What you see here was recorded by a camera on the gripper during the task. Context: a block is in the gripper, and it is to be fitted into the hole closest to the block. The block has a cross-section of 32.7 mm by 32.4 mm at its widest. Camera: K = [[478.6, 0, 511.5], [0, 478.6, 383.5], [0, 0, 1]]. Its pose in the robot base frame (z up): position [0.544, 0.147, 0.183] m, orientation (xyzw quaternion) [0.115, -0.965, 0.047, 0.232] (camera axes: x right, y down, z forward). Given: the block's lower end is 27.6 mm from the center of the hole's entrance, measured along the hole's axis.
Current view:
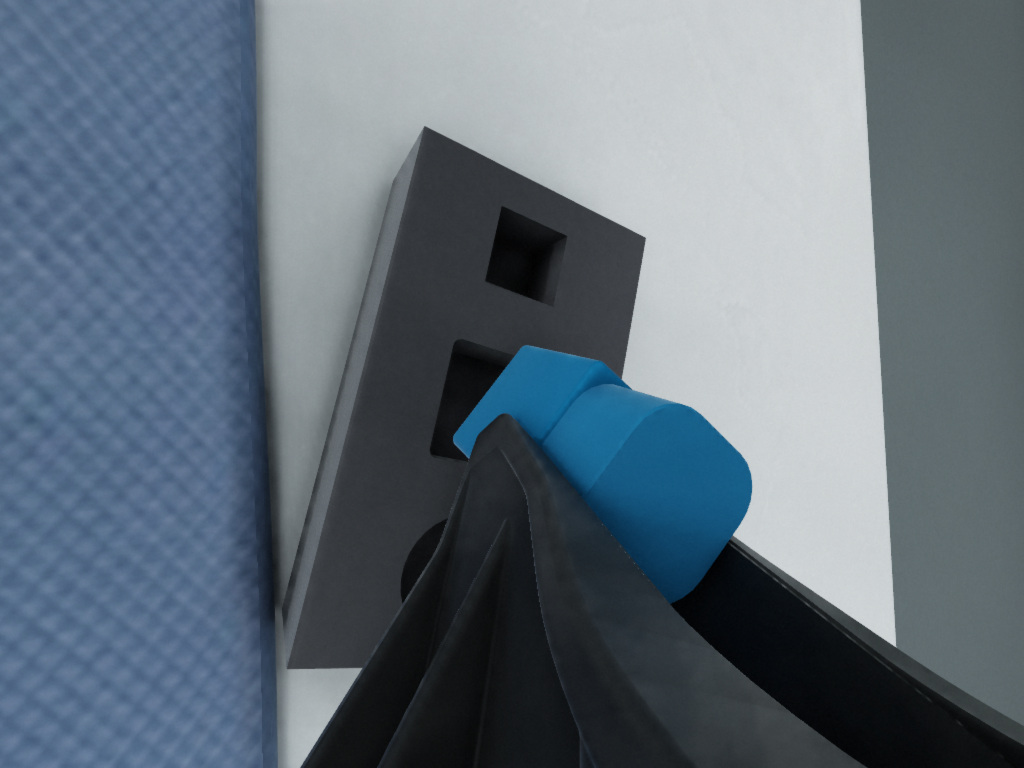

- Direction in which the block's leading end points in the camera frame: [-0.34, -0.14, 0.93]
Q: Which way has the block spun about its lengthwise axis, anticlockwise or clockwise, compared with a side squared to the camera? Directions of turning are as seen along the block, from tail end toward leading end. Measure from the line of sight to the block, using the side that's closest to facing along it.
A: Clockwise
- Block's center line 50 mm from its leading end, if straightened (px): (670, 437)
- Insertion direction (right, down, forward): [-0.46, 0.04, 0.89]
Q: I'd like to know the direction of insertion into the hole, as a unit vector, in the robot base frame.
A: [0.00, 0.00, -1.00]
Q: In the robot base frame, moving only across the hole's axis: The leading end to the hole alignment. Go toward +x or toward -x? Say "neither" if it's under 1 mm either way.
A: -x
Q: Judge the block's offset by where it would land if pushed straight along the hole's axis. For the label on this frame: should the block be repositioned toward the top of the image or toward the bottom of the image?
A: Top
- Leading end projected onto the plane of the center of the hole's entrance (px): (489, 422)
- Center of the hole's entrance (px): (496, 409)
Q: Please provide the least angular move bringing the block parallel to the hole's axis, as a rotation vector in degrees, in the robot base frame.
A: [12, -4, 0]
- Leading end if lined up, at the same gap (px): (539, 410)
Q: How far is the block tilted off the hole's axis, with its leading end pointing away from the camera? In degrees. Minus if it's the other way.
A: 6
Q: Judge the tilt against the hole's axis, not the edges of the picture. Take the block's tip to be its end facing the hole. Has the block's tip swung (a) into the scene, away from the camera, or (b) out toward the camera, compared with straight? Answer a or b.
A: a
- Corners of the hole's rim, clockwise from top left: (455, 336), (555, 368), (534, 476), (428, 456)
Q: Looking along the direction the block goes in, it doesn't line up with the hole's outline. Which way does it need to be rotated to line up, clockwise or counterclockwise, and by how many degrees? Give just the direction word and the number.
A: counterclockwise 23
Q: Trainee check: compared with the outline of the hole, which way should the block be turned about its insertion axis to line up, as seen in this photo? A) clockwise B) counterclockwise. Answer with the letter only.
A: B
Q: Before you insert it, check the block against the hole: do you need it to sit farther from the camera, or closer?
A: Farther
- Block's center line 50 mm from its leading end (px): (641, 489)
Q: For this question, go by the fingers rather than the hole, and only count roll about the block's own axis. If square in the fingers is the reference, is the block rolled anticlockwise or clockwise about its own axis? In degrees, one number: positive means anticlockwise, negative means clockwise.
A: -15
